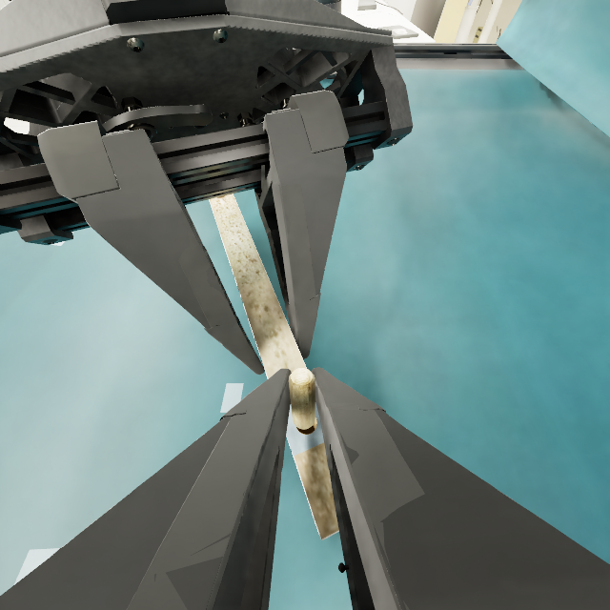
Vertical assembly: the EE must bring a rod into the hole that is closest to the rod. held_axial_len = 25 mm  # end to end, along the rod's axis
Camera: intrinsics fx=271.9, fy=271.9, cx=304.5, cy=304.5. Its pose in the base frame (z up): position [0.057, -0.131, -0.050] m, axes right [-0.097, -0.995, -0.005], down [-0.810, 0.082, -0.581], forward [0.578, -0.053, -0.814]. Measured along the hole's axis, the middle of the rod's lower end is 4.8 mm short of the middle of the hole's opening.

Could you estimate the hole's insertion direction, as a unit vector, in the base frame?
[0.00, 0.00, -1.00]
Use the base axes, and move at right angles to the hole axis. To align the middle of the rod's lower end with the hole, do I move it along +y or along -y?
-y
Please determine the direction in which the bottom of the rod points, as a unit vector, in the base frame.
[-0.29, 0.01, -0.96]
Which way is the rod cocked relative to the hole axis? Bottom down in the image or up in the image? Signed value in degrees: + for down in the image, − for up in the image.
17
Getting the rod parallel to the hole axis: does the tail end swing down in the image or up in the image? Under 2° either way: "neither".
down
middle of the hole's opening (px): [306, 422]
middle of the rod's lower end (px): [304, 420]
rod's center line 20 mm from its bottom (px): [302, 386]
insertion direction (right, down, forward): [0.00, 0.58, 0.81]
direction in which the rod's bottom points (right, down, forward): [0.03, 0.79, 0.61]
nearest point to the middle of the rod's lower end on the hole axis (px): [306, 419]
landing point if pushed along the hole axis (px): [304, 423]
